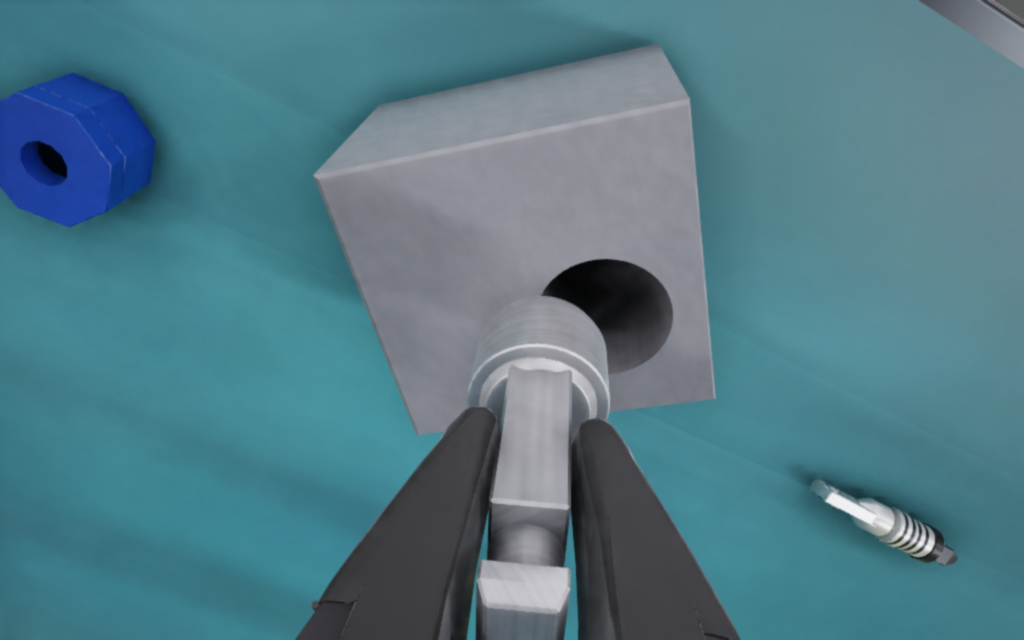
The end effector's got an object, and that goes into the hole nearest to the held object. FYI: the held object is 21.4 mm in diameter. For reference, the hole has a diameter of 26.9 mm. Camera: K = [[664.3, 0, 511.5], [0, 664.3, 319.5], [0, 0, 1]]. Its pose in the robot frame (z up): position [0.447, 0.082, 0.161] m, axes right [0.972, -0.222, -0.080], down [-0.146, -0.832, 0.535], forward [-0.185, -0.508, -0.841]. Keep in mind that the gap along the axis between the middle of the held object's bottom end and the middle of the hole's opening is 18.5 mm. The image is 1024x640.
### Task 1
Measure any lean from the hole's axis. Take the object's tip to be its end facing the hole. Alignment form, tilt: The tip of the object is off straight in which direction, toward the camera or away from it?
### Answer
The tip is off straight by 2° away from the camera.
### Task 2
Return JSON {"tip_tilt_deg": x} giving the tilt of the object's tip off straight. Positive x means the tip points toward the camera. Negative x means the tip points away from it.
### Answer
{"tip_tilt_deg": -2}
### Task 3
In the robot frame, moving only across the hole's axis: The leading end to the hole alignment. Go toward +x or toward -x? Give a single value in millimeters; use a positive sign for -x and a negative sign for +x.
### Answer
-9.8
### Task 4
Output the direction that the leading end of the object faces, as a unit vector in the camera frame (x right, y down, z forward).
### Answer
[0.08, -0.50, 0.86]
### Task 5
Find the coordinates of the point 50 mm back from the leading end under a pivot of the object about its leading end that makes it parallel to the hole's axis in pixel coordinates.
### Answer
(523, 609)
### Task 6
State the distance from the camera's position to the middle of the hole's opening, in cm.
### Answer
13.3 cm
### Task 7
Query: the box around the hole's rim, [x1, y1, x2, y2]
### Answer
[535, 259, 672, 374]
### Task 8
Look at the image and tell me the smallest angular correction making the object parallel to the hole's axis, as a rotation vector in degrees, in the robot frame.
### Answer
[2, 0, 0]
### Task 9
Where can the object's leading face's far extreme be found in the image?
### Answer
(544, 394)
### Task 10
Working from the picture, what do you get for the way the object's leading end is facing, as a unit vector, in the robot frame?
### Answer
[-0.01, -0.04, -1.00]
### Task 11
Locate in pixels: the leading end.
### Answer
(542, 345)
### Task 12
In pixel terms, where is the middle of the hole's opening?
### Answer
(603, 319)
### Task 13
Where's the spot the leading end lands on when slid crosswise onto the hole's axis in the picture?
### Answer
(607, 376)
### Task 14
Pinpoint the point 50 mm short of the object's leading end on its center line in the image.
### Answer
(522, 598)
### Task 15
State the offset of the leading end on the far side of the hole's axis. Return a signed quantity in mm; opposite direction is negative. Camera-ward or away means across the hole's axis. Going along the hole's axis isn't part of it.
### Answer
-6.5
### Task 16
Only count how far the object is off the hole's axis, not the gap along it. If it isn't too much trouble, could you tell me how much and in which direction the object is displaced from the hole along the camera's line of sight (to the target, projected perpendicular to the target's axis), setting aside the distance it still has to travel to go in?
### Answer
6.5 mm toward the camera
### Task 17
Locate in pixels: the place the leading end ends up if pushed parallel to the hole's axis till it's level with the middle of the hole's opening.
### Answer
(546, 291)
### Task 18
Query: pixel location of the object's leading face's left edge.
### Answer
(483, 345)
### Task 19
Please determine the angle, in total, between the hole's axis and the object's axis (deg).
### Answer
2 deg
